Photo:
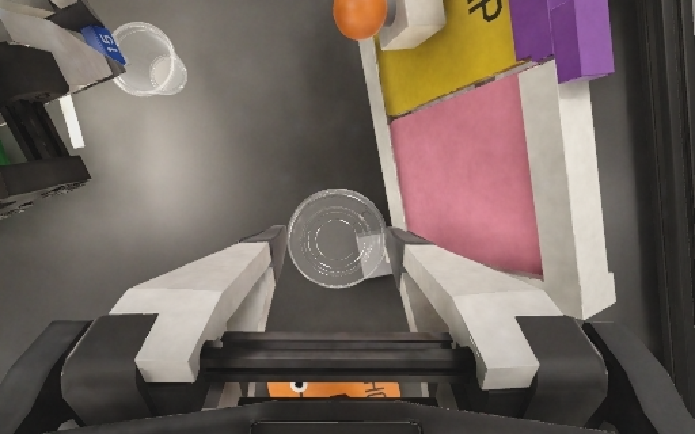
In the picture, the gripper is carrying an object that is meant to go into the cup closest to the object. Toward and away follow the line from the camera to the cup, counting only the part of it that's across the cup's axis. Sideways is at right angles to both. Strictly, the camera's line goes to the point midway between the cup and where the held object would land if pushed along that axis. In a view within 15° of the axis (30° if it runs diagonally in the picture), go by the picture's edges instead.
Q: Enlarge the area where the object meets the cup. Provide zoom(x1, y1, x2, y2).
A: zoom(60, 0, 200, 140)
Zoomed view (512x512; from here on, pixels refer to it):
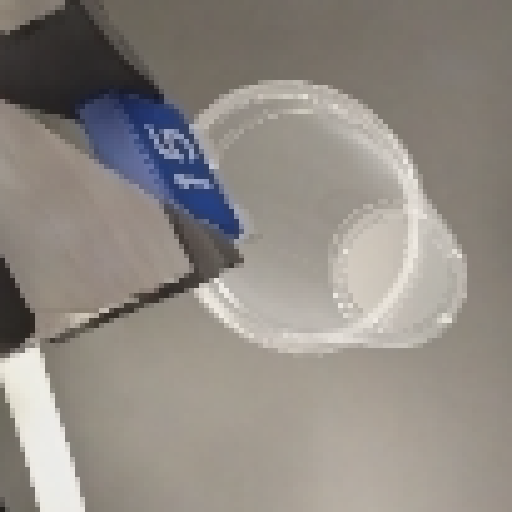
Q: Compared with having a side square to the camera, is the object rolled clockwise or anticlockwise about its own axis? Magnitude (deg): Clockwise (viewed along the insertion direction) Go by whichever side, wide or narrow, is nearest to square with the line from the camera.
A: 32° anticlockwise
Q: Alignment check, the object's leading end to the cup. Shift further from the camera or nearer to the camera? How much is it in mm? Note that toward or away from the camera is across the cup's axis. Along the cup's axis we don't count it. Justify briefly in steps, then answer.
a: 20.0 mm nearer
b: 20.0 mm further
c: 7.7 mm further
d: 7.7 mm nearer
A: Leading end at (237, 189), cup at (293, 217)
Gap along the axis ≈ 3.2 mm
Pushed straight in, it lands at (250, 196)
Its miss has a component of 48.2 px further from the camera
Scale that way ≈ 6.3 px/mm
Offset = 48.2 / 6.3 = 7.7 mm
Final answer: d
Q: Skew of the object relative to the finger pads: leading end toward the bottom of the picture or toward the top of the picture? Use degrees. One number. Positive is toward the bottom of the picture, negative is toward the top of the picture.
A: -3
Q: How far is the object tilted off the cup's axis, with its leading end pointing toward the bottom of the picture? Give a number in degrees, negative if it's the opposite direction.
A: -12
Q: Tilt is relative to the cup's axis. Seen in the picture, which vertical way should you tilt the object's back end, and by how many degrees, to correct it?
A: Up, 12°
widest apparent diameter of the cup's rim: 240 px
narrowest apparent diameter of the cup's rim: 218 px
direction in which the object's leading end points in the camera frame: [0.08, -0.31, 0.95]
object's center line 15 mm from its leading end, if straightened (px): (176, 156)
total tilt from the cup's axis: 12°
